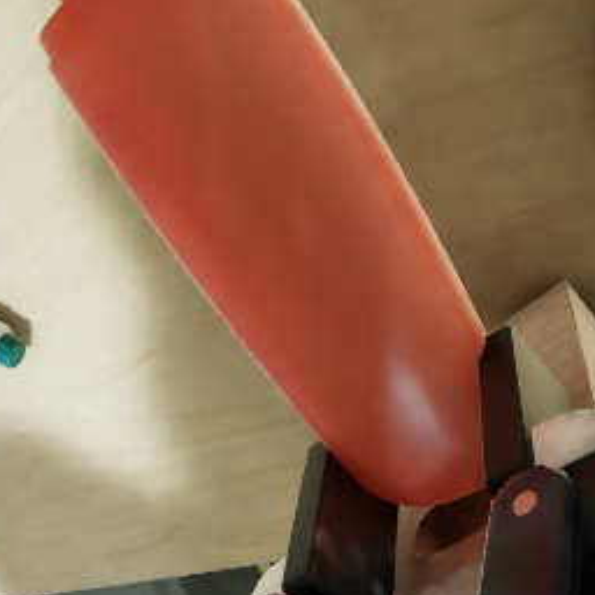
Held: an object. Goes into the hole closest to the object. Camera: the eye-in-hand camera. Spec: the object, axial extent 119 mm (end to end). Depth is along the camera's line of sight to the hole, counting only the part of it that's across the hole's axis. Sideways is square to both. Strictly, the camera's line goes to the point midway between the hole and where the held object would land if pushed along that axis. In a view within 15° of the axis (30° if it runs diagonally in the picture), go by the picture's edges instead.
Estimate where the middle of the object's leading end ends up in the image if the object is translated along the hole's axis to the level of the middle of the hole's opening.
[473, 494]
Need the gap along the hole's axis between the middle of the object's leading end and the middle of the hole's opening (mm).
2
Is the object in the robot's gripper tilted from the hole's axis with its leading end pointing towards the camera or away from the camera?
Away
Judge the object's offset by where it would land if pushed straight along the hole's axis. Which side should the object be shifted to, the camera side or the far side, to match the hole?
The camera side, 4 mm.
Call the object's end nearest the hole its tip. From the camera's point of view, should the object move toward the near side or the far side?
Toward the near side.
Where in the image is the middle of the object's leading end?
[466, 486]
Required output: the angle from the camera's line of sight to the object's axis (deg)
61.9
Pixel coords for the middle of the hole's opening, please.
[479, 501]
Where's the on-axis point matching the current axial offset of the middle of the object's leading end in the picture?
[471, 493]
